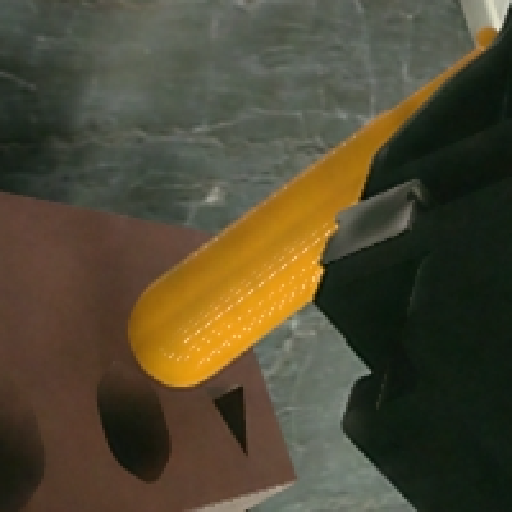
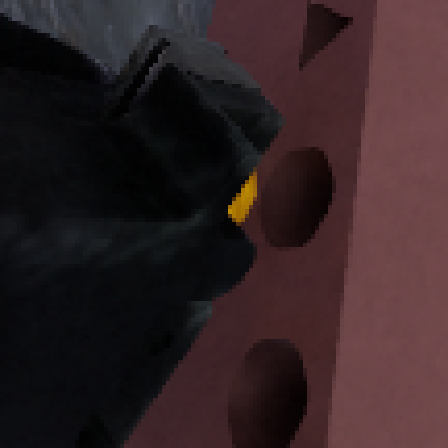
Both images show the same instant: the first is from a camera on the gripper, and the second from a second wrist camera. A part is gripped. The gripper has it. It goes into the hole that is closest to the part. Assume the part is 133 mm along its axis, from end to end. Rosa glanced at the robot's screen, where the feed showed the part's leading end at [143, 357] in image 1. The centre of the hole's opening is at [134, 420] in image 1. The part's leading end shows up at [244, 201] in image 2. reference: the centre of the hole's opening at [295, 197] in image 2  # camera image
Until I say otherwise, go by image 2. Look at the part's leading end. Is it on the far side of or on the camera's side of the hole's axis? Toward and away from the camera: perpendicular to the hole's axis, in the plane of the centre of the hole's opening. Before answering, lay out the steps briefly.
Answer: Image 2: leading end at [244, 201], hole at [295, 197]
Image 1: leading end at [143, 357], hole at [134, 420]
Let g be the gap along the axis, d the offset away from image 2's camera, and s the offset downward in image 2
s ≈ 4.1 mm
In image 2 it looks 7.8 mm out along the axis: 0.76 g + 0.65 d - 0.01 s = 7.8
In image 1 it looks -7.6 mm across the axis (down is positive): -0.85 d - 0.53 s = -7.6
Solving: g = 4.9 mm, d = 6.4 mm
So: far side
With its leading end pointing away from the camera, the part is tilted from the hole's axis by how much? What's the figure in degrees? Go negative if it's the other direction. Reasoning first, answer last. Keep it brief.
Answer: If it were straight, the part would be seen about 52° from end-on
It's seen about 63° from end-on
Its tail end leans 63 - 52 = 11° away from the camera, so its leading end points towards the camera
So: -11
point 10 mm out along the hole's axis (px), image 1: [192, 389]
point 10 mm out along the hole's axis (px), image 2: [253, 178]
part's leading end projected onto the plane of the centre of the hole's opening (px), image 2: [264, 210]
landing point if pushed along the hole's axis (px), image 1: [115, 372]
